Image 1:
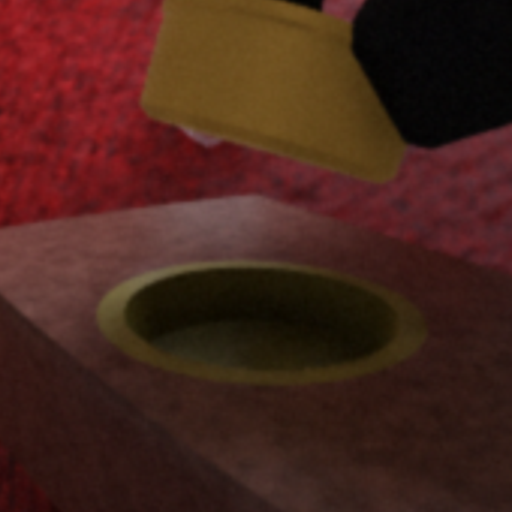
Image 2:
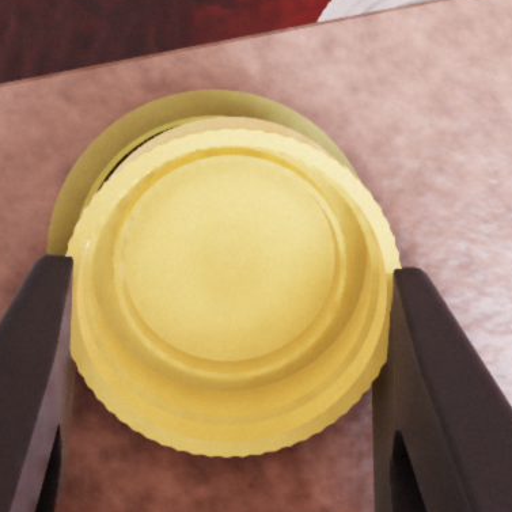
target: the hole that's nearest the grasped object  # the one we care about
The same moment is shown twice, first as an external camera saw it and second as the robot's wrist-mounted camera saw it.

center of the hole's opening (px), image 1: [262, 309]
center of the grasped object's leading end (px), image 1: [264, 149]
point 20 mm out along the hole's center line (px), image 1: [276, 135]
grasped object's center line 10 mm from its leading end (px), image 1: [292, 63]
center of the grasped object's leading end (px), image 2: [230, 257]
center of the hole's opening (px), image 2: [213, 253]
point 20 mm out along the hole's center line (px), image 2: [210, 259]
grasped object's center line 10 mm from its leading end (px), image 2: [233, 286]
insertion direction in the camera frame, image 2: [-0.08, 0.08, 0.99]
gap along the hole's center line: 18.1 mm
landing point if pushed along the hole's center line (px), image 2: [230, 251]
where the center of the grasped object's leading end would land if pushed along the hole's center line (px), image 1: [253, 304]
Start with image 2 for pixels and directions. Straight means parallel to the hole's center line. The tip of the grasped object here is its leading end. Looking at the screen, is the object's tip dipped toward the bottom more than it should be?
No
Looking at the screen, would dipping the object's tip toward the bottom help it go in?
Yes
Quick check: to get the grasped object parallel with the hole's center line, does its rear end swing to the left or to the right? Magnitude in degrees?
2° left
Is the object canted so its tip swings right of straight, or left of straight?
Left
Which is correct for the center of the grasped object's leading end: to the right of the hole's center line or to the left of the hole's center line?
right
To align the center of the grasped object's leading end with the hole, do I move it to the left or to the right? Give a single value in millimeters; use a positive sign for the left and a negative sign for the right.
2.0
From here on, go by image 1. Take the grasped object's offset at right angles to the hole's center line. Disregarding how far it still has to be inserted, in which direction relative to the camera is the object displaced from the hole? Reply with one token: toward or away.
away
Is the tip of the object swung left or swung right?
It's swung left.
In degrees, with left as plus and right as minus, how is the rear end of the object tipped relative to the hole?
-12°
